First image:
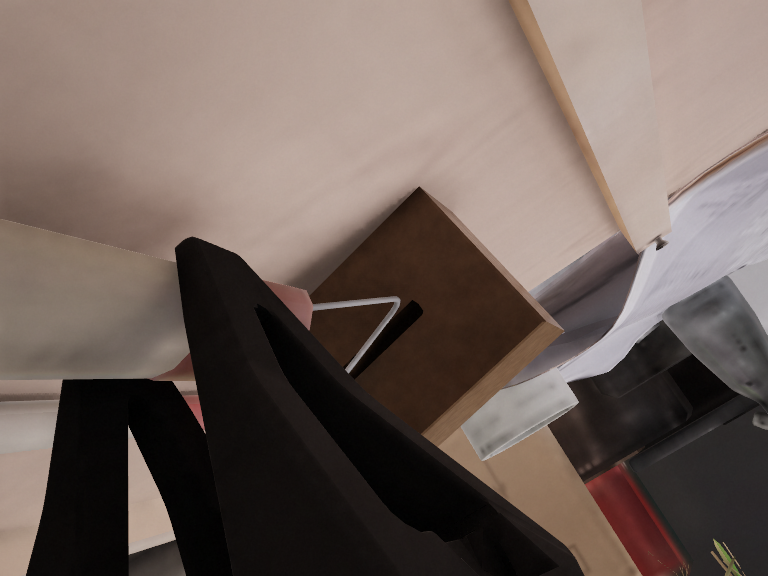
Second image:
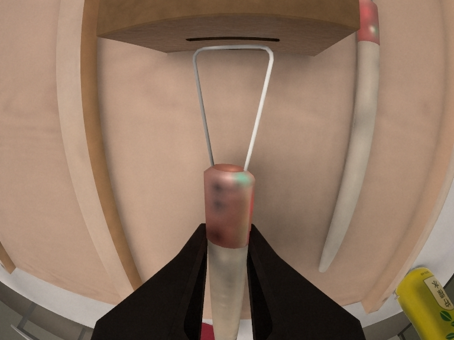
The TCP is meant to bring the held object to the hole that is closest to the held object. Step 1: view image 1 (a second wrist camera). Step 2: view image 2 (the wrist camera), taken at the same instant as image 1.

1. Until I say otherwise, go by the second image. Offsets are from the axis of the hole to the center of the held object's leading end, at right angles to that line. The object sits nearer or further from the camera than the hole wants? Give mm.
Further, 1.2 mm.
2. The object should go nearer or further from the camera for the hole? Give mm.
Nearer, 1.2 mm.
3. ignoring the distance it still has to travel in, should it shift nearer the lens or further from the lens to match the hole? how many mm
nearer the lens, 1.2 mm
